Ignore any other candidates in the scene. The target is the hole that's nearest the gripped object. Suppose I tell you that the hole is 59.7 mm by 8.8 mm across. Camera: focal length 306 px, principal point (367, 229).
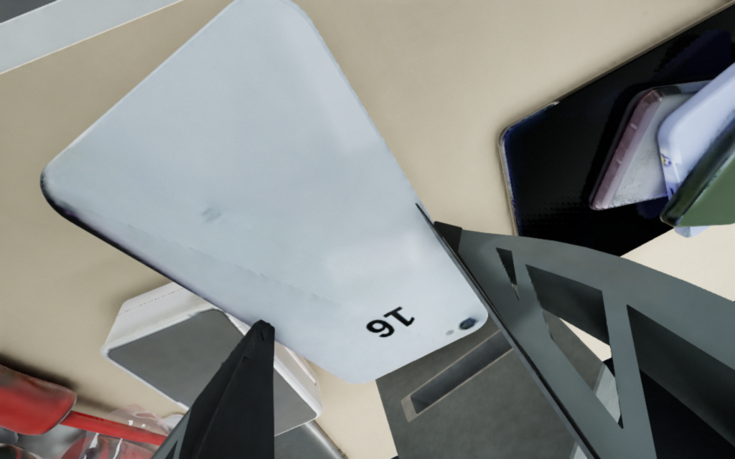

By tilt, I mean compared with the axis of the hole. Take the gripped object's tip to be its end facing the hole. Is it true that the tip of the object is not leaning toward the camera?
Yes
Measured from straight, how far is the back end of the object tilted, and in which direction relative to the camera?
5°, toward the camera
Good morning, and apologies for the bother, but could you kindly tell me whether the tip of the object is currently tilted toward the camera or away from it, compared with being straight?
Away
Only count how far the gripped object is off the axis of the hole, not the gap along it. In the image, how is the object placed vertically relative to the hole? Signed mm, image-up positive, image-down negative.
-2 mm
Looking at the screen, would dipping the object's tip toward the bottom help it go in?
No
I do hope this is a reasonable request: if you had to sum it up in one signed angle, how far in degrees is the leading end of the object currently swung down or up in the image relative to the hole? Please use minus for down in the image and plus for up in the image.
-7°
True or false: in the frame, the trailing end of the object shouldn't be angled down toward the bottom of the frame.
False
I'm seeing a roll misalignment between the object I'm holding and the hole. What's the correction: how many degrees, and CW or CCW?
6° CCW
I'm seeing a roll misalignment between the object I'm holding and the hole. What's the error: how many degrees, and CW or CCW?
6° CW
